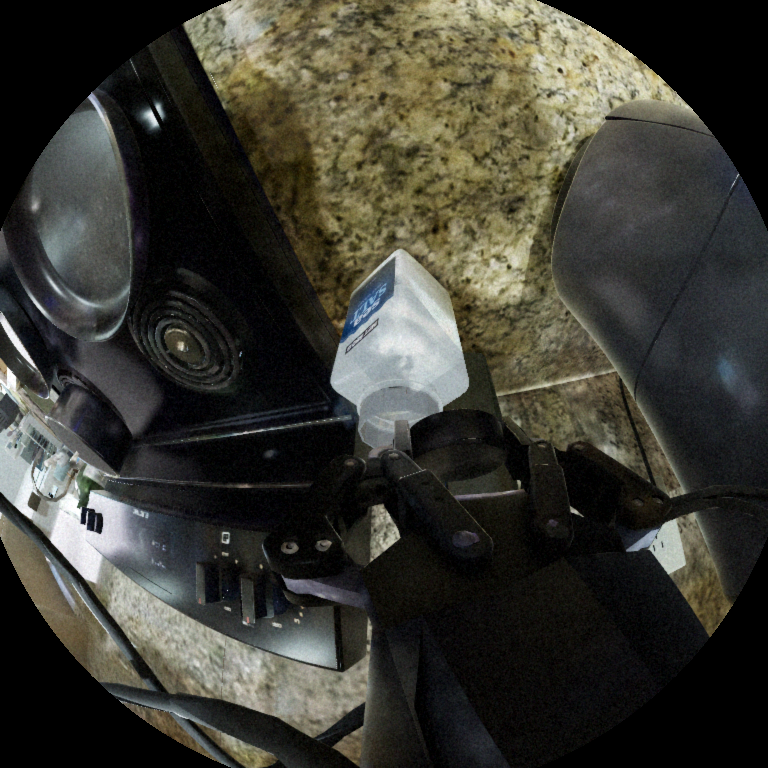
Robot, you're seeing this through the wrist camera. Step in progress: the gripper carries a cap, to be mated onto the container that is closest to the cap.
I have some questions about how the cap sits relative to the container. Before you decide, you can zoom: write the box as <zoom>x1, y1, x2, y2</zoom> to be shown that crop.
<zoom>270, 260, 580, 570</zoom>
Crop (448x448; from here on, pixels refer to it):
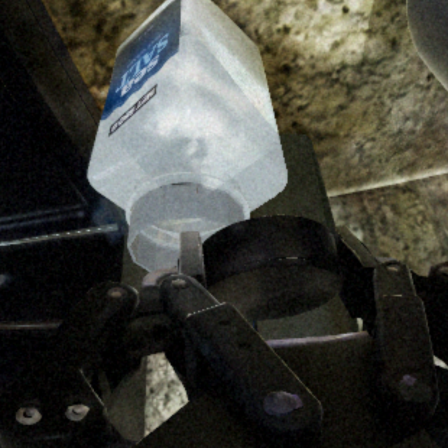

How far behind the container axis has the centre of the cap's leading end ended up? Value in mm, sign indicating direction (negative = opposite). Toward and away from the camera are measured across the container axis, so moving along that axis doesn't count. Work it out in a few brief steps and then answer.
Leading end at (266, 253), container at (187, 251)
Gap along the axis ≈ 5.4 mm
Pushed straight on, it lands at (265, 241)
Its miss has a component of 5.0 px toward the viewer
Scale that way ≈ 1.33 px/mm
Offset = 5.0 / 1.33 = 3.8 mm
=> -3.8

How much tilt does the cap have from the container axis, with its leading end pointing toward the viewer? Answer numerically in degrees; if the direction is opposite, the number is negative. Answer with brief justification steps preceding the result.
If it were straight, the cap would be seen about 58° from end-on
It's seen about 63° from end-on
Its tail end leans 63 - 58 = 5° away from the viewer, so its leading end points toward the viewer
=> 5

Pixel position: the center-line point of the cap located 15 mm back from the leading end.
(270, 287)

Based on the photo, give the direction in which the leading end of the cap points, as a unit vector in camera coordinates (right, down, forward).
[0.02, -0.78, 0.62]

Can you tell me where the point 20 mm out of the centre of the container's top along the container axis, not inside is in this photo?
(186, 295)
